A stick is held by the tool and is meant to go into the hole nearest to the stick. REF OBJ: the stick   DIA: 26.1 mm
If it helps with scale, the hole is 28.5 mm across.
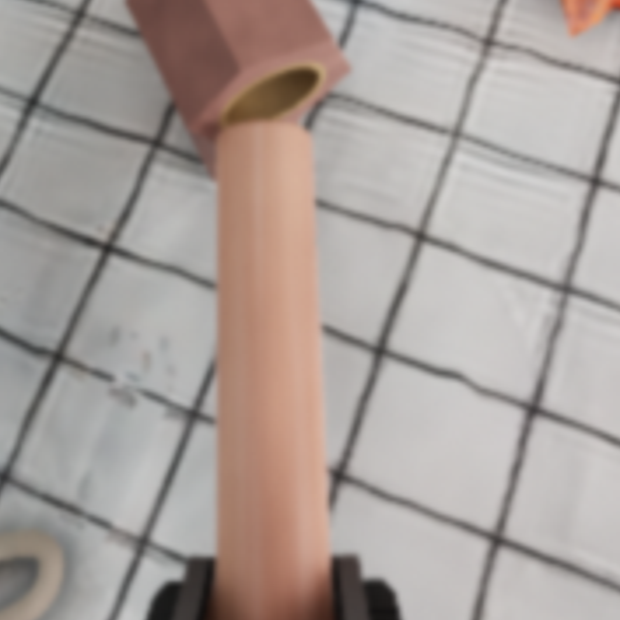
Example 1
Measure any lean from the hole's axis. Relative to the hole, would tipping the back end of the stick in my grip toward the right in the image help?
Yes
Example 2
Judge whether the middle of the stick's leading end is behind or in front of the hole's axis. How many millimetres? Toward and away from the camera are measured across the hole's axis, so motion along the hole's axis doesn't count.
Unclear from this view: somewhere between 3.0 mm in front and 8.0 mm behind. A closer look or another angle would help.
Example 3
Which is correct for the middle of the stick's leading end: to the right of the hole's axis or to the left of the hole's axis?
left
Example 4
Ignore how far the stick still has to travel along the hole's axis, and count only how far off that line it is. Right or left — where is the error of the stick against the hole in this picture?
Left
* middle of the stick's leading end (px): (264, 136)
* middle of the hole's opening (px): (273, 98)
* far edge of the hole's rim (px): (280, 115)
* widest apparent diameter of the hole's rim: 104 px
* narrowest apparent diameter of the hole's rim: 39 px
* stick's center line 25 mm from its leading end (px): (265, 225)
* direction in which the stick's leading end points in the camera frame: [-0.02, -0.95, 0.32]
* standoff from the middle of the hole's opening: 8.2 mm
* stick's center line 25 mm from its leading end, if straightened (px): (305, 216)
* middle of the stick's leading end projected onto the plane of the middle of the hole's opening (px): (251, 112)
